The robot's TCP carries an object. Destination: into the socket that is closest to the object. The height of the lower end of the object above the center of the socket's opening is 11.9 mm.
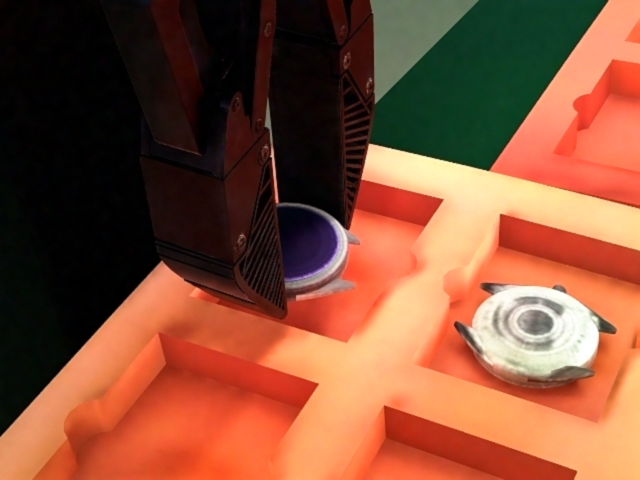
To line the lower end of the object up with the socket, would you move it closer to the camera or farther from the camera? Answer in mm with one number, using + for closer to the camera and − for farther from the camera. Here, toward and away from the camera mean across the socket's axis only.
-20.1

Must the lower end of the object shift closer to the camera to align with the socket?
no

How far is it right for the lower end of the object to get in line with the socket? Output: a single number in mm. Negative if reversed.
13.3

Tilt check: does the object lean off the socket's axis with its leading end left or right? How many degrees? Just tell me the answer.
left, 4°

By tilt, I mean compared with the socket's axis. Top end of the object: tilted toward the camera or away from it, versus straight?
Toward
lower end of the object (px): (285,263)
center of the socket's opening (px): (322,246)
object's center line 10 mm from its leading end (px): (285,241)
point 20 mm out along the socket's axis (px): (318,202)
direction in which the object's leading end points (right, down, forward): [0.00, 0.73, 0.69]
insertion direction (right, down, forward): [0.07, 0.75, 0.66]
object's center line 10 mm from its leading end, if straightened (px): (282,241)
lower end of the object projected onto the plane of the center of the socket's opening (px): (289,289)
